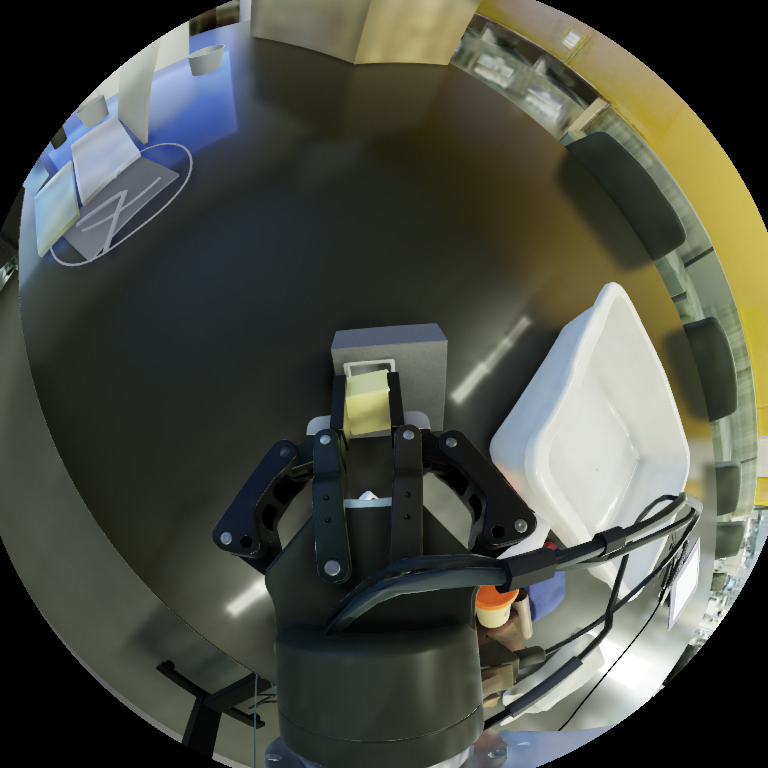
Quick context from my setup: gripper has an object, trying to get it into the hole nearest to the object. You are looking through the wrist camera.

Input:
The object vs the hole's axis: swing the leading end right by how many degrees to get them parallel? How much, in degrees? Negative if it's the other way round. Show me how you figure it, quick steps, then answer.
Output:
Leading end at (369, 391)
20 mm back along its center line: (369, 412)
If it were straight, that would be at (370, 411)
The difference has a component of 0.2 px left
At about 1.81 px/mm, that's 0.2 / 1.81 = 0.1 mm
Its tail end leans asin(0.1 / 20) = 0° that way
So: 0
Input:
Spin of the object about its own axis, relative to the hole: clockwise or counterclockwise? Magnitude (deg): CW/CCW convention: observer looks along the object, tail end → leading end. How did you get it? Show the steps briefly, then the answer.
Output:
Across its leading end, its midline runs from (347, 395) to (392, 387)
Matched to the hole, that would run from (347, 393) to (392, 389)
So it's rolled about 8° counterclockwise
So: 8° counterclockwise
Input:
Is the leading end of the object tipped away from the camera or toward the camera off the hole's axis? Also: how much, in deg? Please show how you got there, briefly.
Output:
If it were straight, the object would be seen about 33° from end-on
It's seen about 35° from end-on
Its tail end leans 35 - 33 = 2° away from the camera, so its leading end points toward the camera
So: 2° toward
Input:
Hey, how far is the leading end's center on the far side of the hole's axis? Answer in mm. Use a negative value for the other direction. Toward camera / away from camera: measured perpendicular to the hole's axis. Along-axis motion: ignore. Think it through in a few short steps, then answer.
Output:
Leading end at (369, 391), hole at (371, 382)
Gap along the axis ≈ 19.5 mm
Pushed straight in, it lands at (369, 375)
Its miss has a component of 6.8 px toward the camera
Scale that way ≈ 1.28 px/mm
Offset = 6.8 / 1.28 = 5.3 mm
So: -5.3
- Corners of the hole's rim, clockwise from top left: (347, 366), (390, 362), (393, 397), (352, 401)
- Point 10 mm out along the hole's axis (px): (371, 390)
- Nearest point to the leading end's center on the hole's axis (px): (371, 398)
